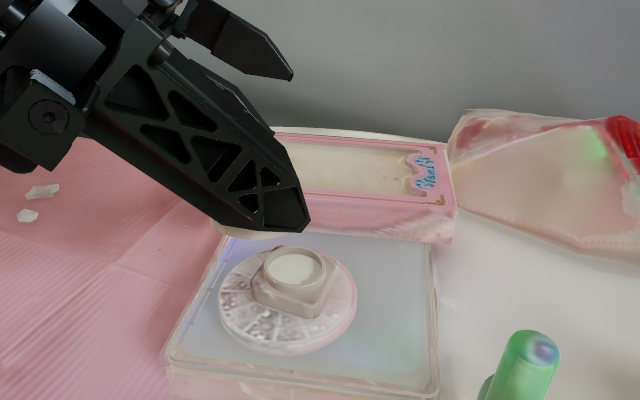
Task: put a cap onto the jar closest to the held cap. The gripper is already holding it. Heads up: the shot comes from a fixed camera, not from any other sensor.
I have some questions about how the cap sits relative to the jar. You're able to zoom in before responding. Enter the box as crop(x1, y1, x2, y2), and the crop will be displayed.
crop(130, 130, 380, 380)
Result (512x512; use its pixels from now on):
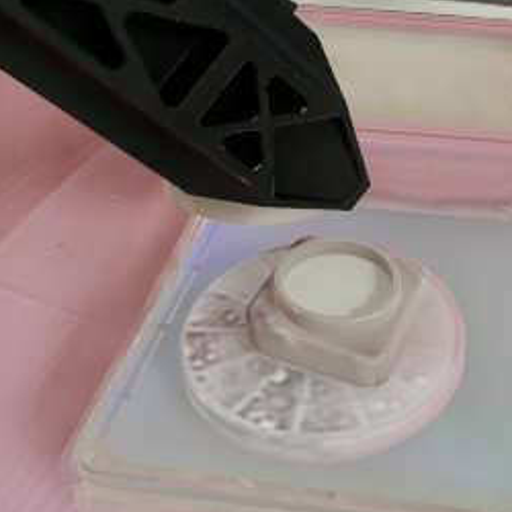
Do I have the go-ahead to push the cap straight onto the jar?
Not yet. Swing the cap's top 4.1 deg to the left and 11.4 deg nearer to the camera, pivoting on its leading end. Move the cap 15 mm to the right and 9 mm further from the camera. Then slide it straight on.
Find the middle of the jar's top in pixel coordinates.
[337, 276]
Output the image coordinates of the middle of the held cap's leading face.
[252, 184]
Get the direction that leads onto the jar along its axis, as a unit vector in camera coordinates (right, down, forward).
[-0.02, 0.83, 0.56]
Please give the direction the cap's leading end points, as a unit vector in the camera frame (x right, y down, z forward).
[-0.07, 0.92, 0.38]
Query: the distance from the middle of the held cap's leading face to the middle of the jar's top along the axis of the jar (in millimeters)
30 mm
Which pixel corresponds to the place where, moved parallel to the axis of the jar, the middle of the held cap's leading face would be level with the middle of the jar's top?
[262, 313]
